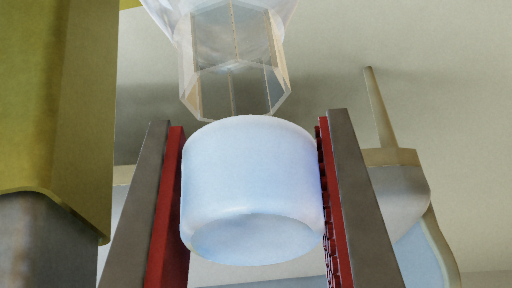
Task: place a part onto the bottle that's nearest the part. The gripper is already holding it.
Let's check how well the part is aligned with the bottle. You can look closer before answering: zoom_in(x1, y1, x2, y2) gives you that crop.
zoom_in(90, 18, 360, 288)
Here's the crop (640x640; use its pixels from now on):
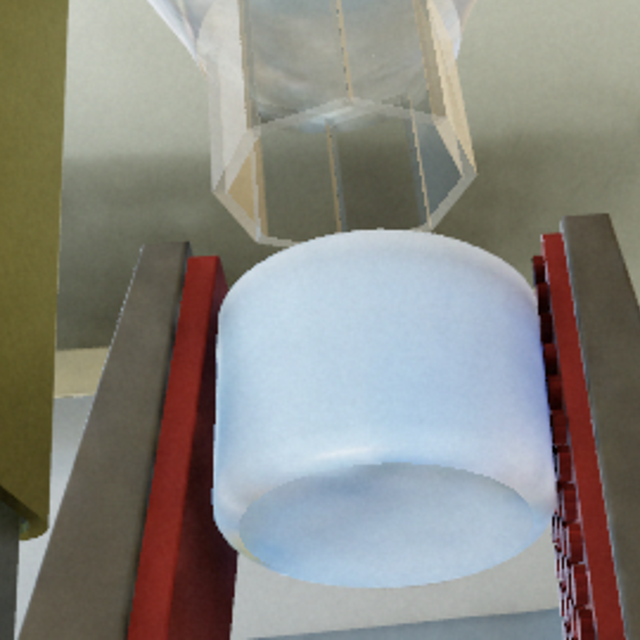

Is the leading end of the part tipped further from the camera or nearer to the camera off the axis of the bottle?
Further

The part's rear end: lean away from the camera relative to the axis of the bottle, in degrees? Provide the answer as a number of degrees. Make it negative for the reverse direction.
-4

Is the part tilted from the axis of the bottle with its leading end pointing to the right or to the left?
Right

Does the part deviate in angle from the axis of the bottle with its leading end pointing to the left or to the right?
Right

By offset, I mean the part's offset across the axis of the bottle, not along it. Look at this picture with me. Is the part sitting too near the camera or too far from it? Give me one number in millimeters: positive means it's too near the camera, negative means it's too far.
-6.5 mm

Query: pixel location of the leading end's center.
(379, 321)

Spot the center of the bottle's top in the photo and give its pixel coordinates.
(346, 184)

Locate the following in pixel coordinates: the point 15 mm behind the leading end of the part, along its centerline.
(384, 455)

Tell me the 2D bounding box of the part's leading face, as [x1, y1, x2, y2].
[218, 222, 538, 401]

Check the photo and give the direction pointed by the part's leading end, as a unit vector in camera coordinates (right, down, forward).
[-0.04, -0.82, 0.57]

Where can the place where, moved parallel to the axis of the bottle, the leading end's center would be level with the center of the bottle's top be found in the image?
(367, 219)

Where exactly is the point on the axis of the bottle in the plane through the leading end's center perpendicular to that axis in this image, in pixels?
(358, 289)

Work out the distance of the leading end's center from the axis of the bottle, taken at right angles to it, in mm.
6.7
